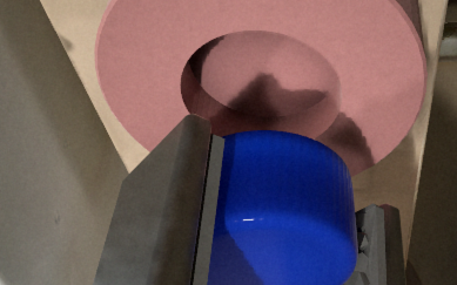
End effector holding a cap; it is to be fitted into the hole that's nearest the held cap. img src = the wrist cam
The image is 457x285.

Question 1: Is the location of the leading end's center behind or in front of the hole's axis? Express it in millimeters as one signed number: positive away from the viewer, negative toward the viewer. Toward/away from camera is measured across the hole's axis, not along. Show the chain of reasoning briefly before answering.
Leading end at (265, 188), hole at (261, 97)
Gap along the axis ≈ 21.2 mm
Pushed straight in, it lands at (272, 105)
Its miss has a component of 6.8 px away from the viewer
Scale that way ≈ 3.61 px/mm
Offset = 6.8 / 3.61 = 1.9 mm
So: 1.9
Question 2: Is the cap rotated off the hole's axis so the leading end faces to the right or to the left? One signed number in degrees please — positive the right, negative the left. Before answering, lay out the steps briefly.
Leading end at (265, 188)
10 mm back along its center line: (265, 235)
If it were straight, that would be at (261, 235)
The difference has a component of 3.9 px to the right
At about 5.83 px/mm, that's 3.9 / 5.83 = 0.7 mm
Its tail end leans asin(0.7 / 10) = 4° that way, so its leading end points to the left
So: -4
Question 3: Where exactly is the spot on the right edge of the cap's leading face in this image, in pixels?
(350, 192)
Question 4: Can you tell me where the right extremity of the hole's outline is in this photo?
(340, 105)
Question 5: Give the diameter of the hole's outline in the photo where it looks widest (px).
162 px
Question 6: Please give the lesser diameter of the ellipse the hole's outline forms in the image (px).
118 px
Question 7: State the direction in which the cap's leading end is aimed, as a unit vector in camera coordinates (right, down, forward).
[-0.03, -0.83, 0.55]
